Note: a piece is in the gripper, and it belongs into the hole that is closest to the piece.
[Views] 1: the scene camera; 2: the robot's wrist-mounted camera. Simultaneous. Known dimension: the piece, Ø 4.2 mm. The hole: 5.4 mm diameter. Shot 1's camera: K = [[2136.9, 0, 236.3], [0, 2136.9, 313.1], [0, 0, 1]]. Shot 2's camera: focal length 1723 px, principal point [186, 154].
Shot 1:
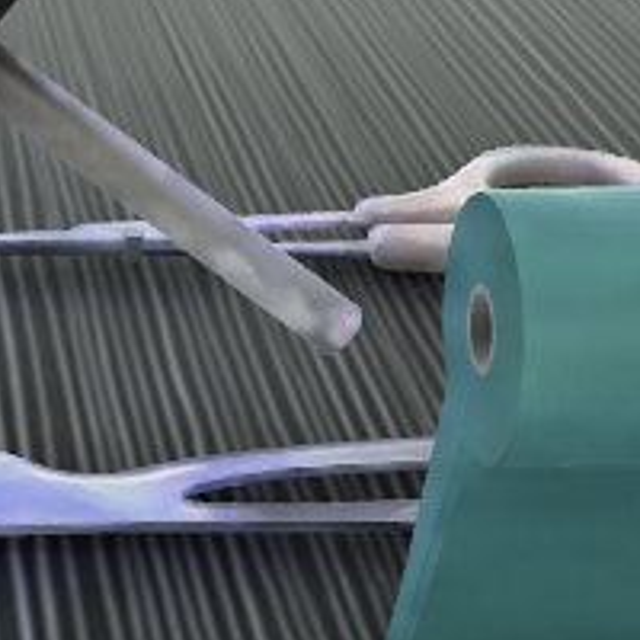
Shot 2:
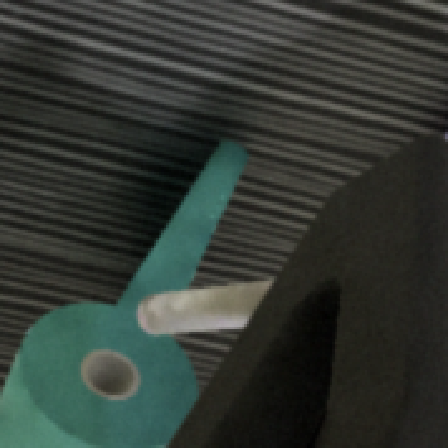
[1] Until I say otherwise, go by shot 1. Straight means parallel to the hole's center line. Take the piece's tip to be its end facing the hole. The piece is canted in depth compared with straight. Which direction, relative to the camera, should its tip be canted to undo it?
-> Toward the camera
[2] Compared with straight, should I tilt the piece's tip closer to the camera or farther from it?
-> Closer to the camera.
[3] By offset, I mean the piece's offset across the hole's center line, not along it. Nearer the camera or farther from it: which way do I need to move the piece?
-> Nearer the camera.
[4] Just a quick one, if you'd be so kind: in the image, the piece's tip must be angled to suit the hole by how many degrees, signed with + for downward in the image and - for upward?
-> -36°
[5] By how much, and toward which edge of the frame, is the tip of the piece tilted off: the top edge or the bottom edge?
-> 36° toward the bottom edge
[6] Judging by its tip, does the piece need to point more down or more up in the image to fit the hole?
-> up
